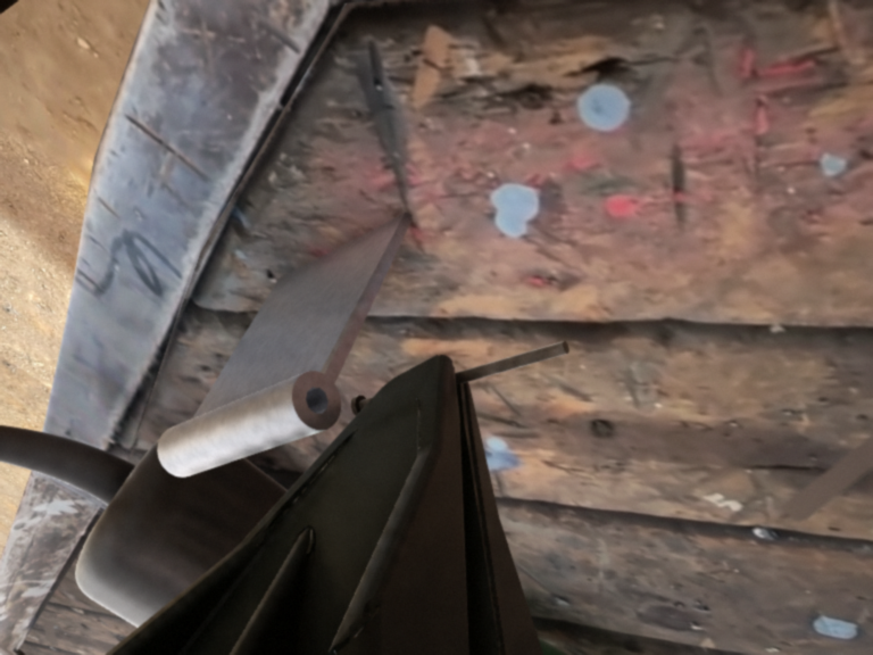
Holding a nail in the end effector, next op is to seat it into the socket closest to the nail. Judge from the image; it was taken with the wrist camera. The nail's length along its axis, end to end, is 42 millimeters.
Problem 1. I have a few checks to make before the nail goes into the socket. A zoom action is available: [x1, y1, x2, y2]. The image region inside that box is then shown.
[270, 210, 560, 500]
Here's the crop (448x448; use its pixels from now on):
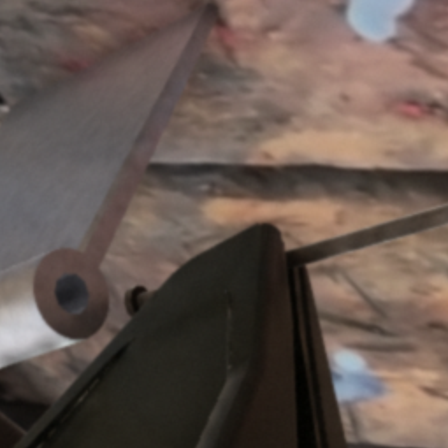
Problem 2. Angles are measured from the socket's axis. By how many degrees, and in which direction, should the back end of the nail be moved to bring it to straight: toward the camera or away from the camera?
10.4°, toward the camera
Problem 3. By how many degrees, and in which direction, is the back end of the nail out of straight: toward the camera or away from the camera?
10.4°, away from the camera
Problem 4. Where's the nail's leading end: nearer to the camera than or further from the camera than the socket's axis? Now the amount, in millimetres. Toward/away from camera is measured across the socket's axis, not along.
further, 4.9 mm
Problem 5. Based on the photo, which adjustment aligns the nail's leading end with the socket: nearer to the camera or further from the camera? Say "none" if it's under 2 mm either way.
nearer
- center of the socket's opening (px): (72, 293)
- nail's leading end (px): (135, 304)
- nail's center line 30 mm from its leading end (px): (356, 240)
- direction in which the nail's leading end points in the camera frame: [-0.80, 0.26, 0.53]
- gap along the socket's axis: 4.0 mm
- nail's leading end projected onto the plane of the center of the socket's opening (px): (113, 311)
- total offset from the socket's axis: 6.1 mm
